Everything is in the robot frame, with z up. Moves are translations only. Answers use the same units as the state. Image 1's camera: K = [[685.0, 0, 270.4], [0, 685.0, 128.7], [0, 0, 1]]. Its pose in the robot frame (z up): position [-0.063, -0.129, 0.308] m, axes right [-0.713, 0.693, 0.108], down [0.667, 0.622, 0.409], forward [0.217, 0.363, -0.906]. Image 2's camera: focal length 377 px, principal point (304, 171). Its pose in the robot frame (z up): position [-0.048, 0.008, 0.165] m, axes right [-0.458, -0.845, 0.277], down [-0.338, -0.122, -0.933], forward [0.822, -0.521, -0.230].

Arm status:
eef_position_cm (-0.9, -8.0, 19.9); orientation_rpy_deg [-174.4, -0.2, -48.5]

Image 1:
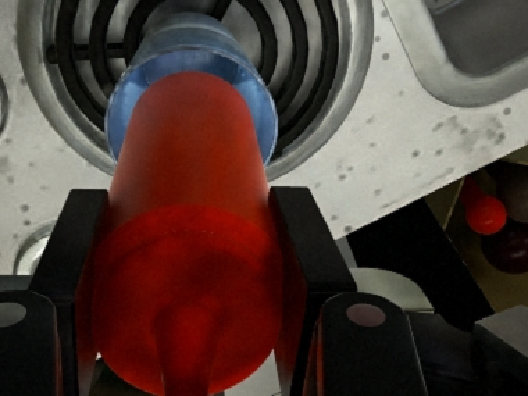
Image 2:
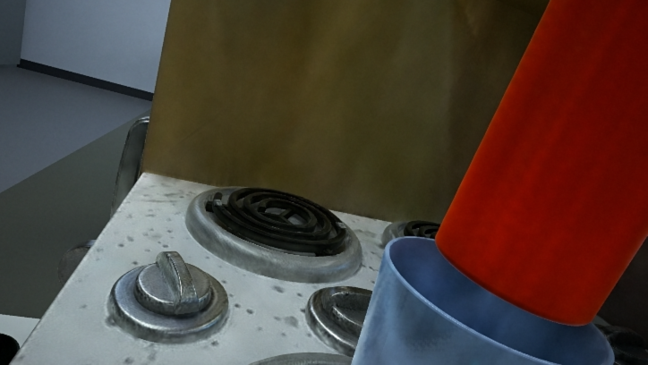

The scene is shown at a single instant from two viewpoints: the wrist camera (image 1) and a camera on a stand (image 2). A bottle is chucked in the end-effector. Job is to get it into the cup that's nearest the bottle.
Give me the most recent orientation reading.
[-174.4, -0.2, -48.5]
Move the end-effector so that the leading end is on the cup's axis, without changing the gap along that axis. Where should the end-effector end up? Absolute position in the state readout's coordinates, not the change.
(-0.8, -7.8, 19.9)
